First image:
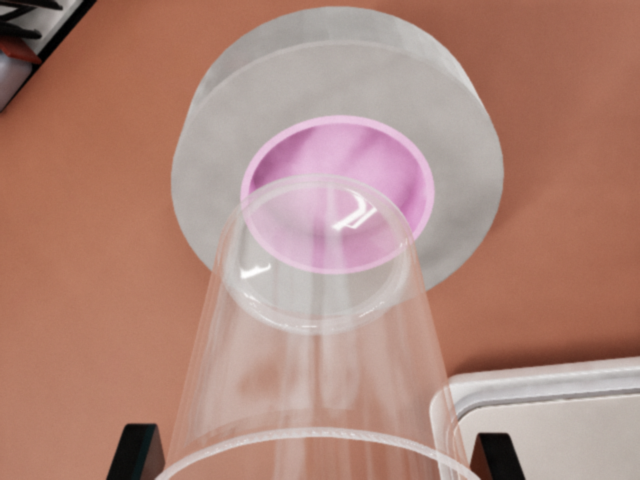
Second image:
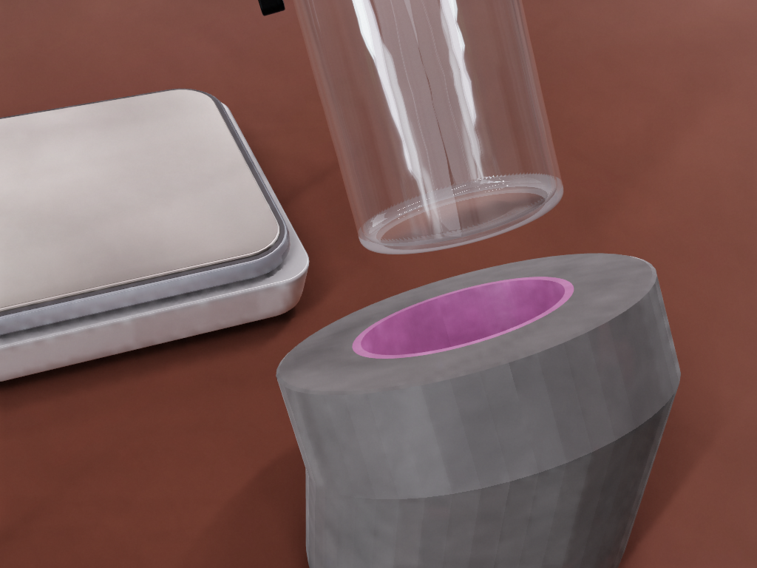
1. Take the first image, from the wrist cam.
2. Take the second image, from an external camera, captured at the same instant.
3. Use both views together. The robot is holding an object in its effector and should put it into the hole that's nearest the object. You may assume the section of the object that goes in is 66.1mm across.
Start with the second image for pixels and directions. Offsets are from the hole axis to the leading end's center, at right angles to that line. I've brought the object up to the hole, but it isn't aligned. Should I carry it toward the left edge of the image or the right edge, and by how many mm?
The left edge, 8 mm
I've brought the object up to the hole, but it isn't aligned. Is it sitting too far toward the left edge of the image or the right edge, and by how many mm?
The right edge, 8 mm
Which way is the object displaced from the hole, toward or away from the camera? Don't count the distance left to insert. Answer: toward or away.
away
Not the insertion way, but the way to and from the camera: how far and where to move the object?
1 mm closer to the camera
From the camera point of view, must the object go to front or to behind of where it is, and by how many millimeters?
To front, 1 mm
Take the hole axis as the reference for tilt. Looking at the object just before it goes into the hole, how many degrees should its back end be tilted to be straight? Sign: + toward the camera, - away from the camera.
-4°
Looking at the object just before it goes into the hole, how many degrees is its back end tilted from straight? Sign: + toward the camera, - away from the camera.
+4°
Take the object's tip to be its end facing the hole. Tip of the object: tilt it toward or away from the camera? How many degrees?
Toward, 4°
